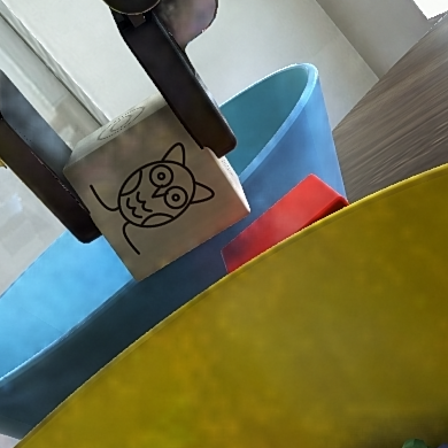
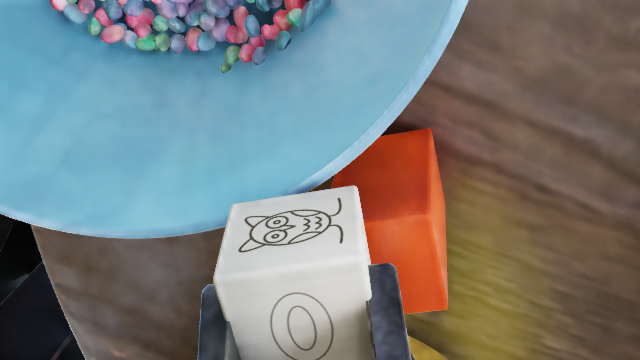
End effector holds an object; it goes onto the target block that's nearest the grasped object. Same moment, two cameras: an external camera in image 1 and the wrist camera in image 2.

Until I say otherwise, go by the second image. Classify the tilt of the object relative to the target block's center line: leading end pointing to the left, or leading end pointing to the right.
Left

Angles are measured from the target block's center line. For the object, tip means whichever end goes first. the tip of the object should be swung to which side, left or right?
right

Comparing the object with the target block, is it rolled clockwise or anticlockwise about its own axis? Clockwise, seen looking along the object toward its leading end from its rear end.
Clockwise

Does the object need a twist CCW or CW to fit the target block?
It needs a 3.6° twist CCW.

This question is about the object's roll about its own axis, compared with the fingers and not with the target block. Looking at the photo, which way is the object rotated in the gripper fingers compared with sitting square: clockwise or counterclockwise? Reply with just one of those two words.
counterclockwise

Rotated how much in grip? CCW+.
+1.7°

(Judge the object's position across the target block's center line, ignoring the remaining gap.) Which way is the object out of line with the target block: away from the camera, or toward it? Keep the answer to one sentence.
It is out of line toward the camera.

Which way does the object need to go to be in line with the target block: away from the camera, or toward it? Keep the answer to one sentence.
It needs to go away from the camera.
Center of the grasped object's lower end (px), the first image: (191, 227)
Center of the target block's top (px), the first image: (274, 225)
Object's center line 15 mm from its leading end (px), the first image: (156, 175)
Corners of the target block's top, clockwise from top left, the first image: (218, 250), (311, 170), (342, 194), (230, 288)
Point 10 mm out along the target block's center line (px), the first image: (244, 191)
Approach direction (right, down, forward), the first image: [0.66, 0.73, 0.18]
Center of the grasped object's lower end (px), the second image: (305, 246)
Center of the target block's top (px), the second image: (383, 271)
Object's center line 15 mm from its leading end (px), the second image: (303, 284)
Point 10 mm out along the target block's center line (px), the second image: (380, 294)
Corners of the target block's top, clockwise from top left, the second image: (315, 229), (430, 213), (449, 311), (340, 322)
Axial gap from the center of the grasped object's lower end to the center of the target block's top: 8 mm
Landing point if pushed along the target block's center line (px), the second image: (311, 229)
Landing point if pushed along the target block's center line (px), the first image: (215, 253)

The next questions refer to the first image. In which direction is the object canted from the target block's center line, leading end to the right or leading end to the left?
Left

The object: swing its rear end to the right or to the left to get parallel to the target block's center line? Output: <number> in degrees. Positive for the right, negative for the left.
-8.0

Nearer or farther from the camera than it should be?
farther

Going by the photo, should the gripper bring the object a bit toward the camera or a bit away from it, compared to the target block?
A bit toward the camera, 16 mm.
